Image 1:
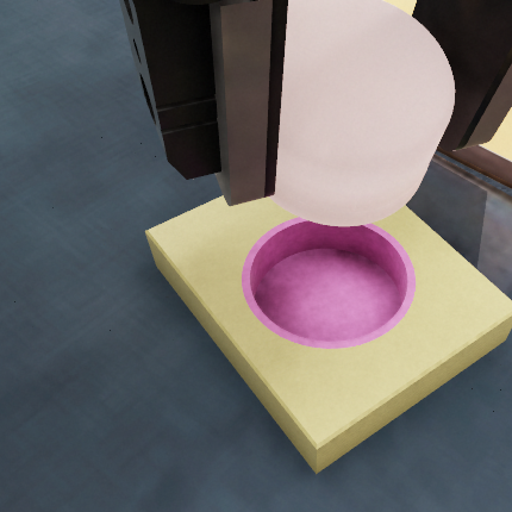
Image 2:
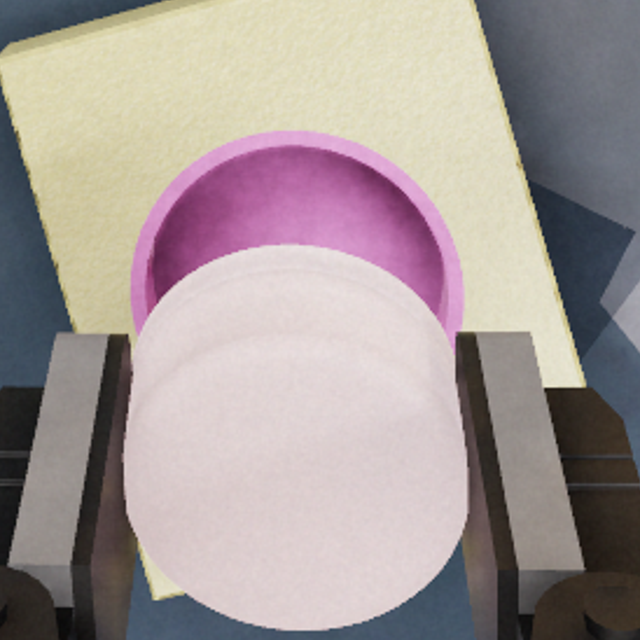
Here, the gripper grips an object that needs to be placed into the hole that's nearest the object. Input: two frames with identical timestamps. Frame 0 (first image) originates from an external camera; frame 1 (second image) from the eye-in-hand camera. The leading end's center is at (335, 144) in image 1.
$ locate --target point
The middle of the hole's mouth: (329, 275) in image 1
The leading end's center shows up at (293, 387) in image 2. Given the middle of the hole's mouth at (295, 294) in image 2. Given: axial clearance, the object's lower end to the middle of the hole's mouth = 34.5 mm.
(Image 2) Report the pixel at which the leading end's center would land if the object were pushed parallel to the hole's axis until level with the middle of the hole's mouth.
(297, 291)
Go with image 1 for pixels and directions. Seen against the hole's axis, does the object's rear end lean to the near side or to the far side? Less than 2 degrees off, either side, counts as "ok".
near side
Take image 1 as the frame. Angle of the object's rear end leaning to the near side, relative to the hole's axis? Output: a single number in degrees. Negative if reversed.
+14
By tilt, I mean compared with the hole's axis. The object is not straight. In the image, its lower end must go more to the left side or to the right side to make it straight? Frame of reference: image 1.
right
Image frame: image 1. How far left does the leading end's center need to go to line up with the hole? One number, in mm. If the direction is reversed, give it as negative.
+0.1
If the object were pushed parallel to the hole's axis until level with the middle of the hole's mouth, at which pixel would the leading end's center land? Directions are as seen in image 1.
(330, 274)
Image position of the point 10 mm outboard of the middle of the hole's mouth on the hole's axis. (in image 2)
(294, 319)
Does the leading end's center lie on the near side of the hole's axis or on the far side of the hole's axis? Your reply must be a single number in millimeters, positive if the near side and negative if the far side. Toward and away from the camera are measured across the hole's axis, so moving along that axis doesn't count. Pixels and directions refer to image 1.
-0.4
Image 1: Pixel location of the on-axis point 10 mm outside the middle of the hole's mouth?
(330, 244)
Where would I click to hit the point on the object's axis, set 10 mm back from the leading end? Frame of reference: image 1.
(344, 103)
